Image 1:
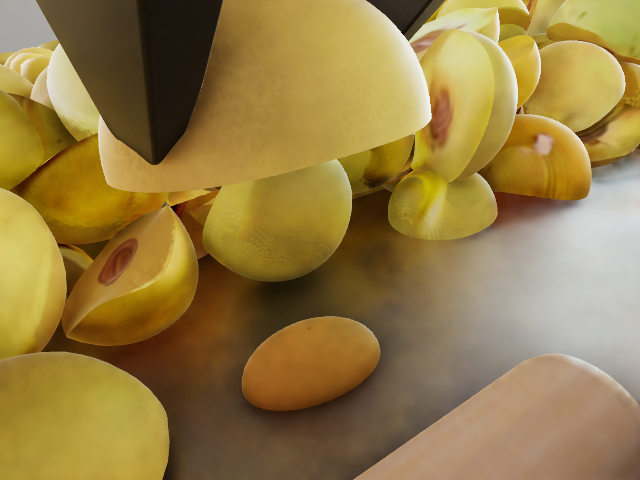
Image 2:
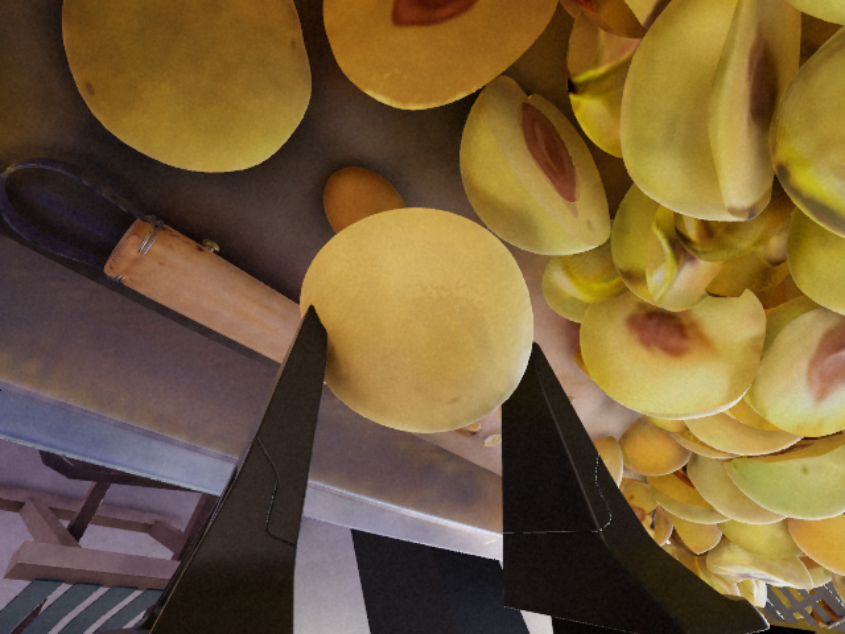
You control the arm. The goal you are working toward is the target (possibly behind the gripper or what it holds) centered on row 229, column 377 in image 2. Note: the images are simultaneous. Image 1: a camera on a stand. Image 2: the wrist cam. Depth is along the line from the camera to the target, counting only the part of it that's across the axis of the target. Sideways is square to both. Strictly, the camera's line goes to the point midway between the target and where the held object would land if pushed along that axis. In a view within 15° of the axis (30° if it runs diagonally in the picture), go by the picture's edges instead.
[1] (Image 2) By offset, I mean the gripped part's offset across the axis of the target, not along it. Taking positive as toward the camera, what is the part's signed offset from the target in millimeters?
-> -2.3 mm

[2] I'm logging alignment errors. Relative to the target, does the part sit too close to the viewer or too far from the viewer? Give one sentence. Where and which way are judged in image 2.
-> It sits too far from the viewer.

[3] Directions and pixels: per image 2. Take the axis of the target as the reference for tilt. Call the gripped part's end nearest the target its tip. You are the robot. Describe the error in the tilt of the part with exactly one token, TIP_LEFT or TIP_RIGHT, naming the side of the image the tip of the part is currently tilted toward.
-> TIP_RIGHT

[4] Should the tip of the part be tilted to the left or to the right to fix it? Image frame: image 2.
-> The tip should be tilted to the left.

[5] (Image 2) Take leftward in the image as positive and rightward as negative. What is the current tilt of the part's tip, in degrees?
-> -4°
